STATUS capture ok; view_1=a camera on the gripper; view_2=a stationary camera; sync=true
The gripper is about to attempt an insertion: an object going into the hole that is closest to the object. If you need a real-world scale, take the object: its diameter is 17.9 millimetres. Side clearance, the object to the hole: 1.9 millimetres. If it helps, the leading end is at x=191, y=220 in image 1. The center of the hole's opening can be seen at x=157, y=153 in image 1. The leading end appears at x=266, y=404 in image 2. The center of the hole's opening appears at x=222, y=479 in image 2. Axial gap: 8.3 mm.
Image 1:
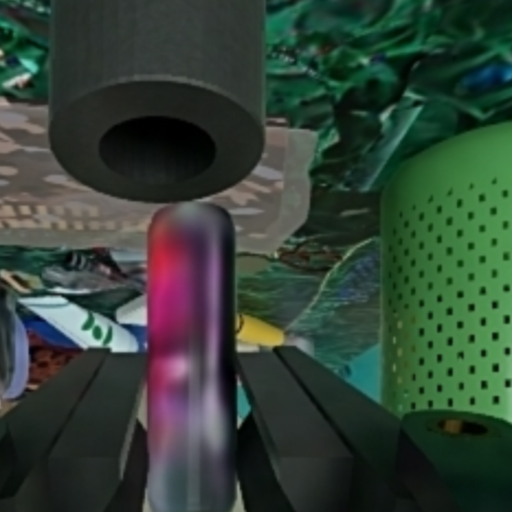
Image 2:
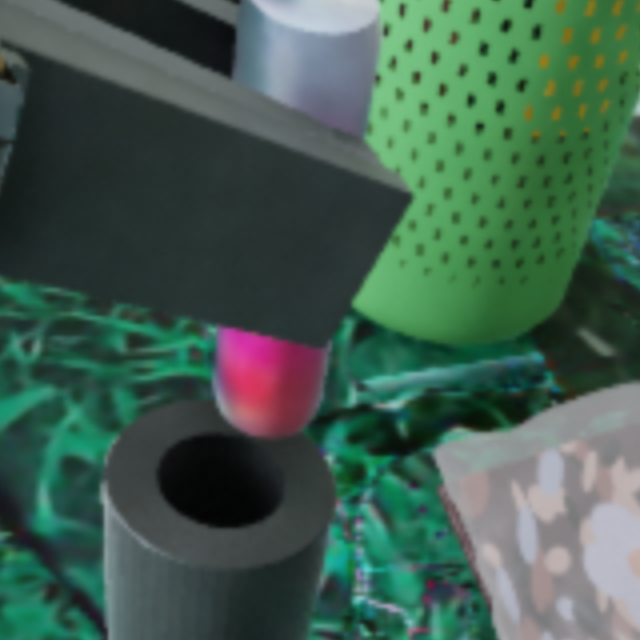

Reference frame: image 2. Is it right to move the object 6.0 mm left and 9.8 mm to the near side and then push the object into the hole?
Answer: Yes. It's already straight, so go ahead.

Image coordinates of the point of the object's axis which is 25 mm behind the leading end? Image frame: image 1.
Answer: x=191, y=342

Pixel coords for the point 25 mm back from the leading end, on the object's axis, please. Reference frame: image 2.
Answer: x=282, y=263

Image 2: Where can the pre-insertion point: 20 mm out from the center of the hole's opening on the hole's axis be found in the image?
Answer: x=231, y=379

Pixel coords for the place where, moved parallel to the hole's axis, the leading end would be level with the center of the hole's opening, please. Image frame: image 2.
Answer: x=261, y=443

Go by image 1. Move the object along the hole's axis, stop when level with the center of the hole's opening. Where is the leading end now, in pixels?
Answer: x=191, y=180
